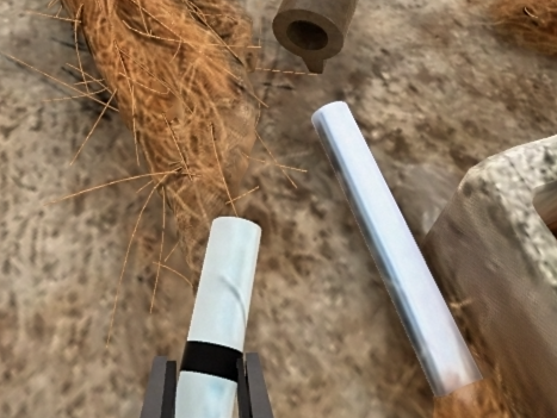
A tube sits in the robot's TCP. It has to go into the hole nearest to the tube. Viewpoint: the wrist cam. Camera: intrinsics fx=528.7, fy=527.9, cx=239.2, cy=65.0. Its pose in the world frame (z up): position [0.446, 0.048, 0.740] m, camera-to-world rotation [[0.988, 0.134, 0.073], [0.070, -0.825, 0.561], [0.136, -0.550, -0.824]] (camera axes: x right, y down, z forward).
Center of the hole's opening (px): x=307, y=35
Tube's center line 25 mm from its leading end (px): x=224, y=294
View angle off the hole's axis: 50°
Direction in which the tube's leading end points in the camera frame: [0.18, -0.79, 0.58]
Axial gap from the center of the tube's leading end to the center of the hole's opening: 100.1 mm
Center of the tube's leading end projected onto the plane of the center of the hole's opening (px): x=310, y=37
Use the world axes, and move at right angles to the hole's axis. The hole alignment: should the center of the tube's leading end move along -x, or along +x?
-x
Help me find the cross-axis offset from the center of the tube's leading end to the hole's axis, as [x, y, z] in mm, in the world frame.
[-1.9, 0.6, 0.0]
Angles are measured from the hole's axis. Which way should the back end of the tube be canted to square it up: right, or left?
It should be canted left.
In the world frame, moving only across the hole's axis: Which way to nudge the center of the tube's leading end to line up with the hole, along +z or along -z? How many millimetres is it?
0.0 mm
